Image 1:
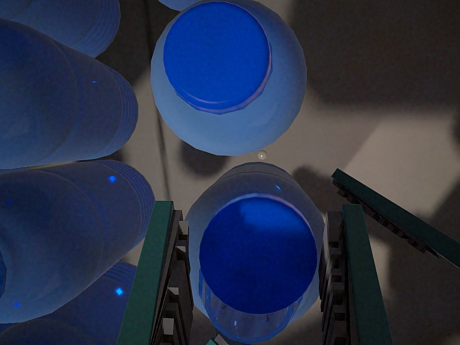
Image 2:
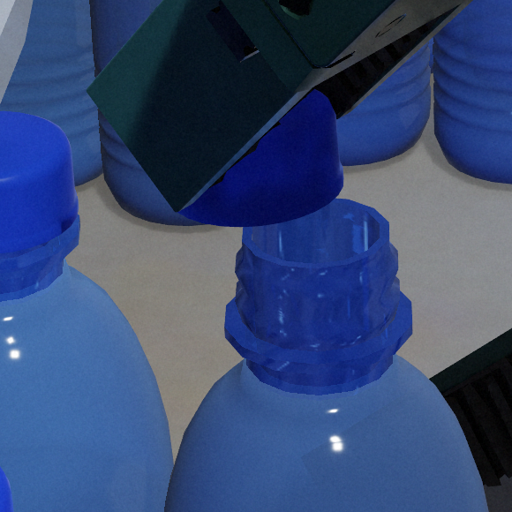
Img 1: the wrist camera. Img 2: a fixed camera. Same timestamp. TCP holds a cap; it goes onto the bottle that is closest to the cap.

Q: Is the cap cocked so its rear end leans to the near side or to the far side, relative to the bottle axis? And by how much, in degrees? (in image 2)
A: 2.2° to the far side
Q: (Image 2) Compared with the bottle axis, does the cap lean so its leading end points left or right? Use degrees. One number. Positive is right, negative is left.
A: 3.0
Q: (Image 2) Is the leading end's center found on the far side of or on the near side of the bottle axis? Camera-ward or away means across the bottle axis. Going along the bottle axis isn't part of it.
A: Far side
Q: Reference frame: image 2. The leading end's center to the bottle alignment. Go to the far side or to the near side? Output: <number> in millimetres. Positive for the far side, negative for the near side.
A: -10.7
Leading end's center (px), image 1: (258, 249)
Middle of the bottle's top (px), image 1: (249, 299)
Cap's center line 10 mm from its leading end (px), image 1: (258, 254)
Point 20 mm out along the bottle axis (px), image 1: (247, 324)
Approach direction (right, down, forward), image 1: [0.06, -0.06, 1.00]
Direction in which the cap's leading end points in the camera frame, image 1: [0.06, 0.01, 1.00]
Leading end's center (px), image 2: (255, 187)
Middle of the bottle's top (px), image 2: (315, 231)
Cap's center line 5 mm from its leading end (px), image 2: (253, 159)
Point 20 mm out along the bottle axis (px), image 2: (312, 120)
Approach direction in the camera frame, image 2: [0.03, 0.87, 0.50]
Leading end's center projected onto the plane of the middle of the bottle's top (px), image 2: (256, 202)
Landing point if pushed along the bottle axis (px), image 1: (258, 246)
